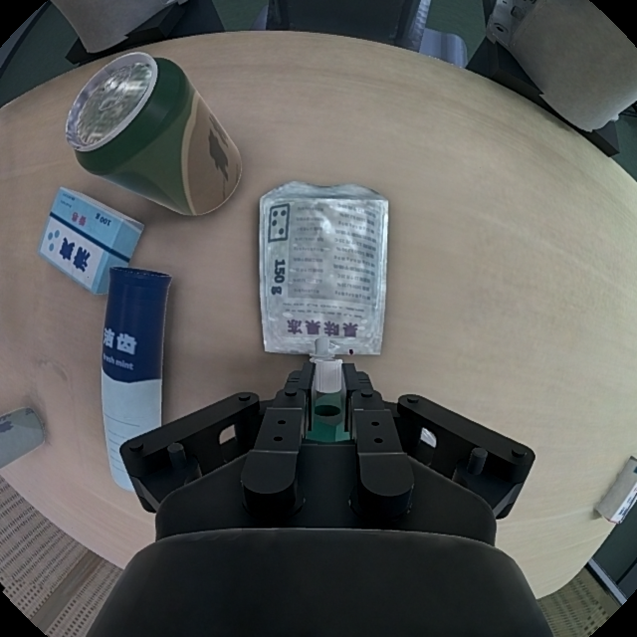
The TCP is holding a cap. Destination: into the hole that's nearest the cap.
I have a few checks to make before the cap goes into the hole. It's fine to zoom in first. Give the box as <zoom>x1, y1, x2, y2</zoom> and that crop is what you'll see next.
<zoom>280, 330, 390, 440</zoom>
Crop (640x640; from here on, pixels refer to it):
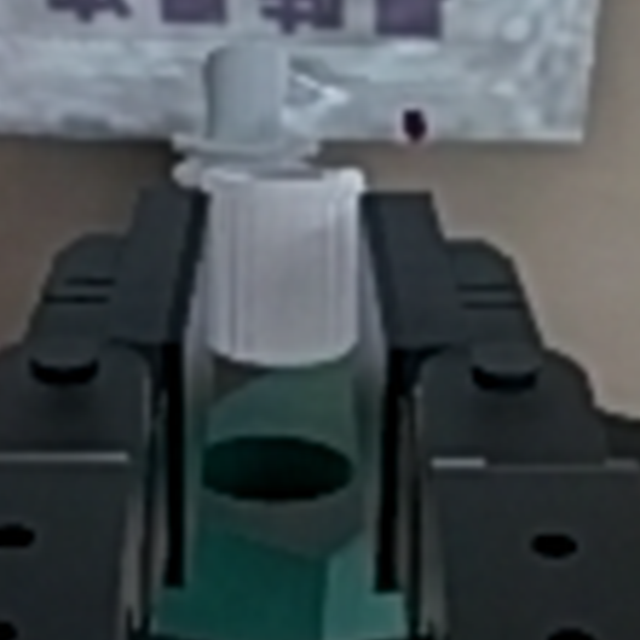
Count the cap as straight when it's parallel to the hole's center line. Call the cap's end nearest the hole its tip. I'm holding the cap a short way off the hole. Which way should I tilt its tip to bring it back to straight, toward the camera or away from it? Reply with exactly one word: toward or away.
away
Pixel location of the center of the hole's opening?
(272, 467)
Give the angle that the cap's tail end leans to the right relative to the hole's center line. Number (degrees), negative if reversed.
-1
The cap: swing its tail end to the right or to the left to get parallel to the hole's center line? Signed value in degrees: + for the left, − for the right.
-1
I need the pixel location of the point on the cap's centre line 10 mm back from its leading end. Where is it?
(282, 247)
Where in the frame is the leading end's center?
(280, 353)
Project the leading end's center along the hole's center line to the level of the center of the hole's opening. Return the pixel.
(275, 482)
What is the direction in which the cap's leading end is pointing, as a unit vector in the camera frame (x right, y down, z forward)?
[-0.01, 1.00, -0.06]
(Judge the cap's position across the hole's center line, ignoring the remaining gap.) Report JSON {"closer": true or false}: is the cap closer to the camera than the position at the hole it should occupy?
{"closer": true}
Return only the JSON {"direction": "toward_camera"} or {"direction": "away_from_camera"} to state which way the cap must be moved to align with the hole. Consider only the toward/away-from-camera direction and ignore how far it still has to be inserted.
{"direction": "away_from_camera"}
